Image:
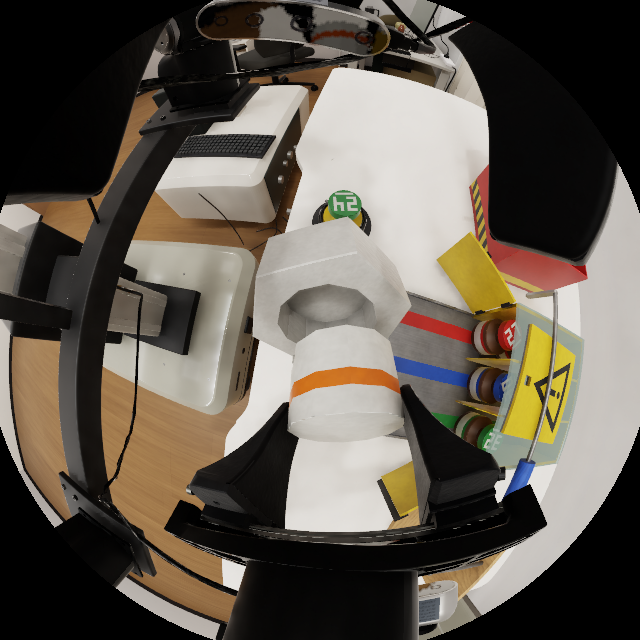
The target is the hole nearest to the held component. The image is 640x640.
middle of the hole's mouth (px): x=327, y=322
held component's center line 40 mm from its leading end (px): x=346, y=416
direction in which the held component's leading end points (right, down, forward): [0.00, -0.75, 0.67]
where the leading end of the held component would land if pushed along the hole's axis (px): x=340, y=333

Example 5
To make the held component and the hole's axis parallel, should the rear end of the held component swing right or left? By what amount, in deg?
0°

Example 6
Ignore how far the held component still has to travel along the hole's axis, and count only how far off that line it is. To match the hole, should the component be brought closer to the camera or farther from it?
Closer

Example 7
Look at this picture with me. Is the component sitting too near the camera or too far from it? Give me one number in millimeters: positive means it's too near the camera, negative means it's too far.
-12 mm
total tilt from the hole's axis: 1°
